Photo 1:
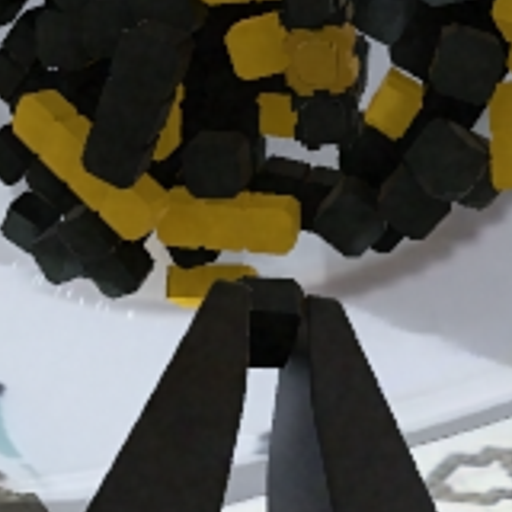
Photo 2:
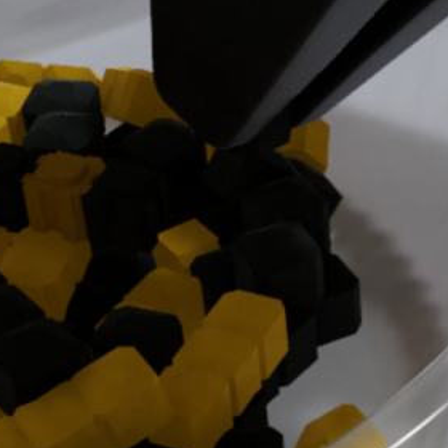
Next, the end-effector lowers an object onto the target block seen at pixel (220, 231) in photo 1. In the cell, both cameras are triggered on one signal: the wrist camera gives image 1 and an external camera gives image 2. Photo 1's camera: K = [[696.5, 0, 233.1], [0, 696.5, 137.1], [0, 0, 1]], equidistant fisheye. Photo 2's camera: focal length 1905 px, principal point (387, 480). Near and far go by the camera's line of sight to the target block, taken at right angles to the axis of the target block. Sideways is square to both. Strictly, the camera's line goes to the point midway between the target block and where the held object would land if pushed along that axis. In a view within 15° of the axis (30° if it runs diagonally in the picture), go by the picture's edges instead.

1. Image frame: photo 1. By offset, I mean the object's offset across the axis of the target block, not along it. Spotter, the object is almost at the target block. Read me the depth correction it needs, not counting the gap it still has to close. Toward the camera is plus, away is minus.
-5.3 mm

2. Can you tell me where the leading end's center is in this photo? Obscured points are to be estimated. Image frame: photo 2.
(240, 136)

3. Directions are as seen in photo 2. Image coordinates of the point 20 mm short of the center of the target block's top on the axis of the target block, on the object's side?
(194, 185)

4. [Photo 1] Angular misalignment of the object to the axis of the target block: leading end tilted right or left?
Left

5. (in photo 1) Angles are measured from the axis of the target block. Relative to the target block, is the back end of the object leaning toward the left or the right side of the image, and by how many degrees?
Toward the right side, 15 degrees

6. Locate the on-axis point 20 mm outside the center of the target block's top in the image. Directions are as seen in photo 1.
(175, 305)

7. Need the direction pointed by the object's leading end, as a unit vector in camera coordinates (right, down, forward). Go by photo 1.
[0.01, -0.41, 0.91]

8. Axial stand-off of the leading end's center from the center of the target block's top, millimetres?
19.0 mm

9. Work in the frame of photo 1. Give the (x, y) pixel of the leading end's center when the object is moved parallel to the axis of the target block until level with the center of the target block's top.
(294, 233)

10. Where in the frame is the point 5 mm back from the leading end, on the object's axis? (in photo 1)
(265, 332)

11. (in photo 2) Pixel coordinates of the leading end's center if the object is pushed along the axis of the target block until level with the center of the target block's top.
(255, 285)

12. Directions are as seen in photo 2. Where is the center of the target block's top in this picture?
(214, 344)

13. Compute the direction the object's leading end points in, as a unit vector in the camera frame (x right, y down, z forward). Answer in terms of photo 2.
[-0.14, 0.85, 0.51]

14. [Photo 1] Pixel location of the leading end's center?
(264, 305)

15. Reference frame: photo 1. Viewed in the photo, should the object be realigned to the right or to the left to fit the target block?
Left

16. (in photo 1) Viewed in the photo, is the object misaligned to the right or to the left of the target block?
Right

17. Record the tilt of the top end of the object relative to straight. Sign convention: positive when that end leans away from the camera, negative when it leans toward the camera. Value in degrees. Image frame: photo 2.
10°

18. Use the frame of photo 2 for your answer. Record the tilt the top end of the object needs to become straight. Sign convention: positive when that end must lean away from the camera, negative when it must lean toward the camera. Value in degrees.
-10°
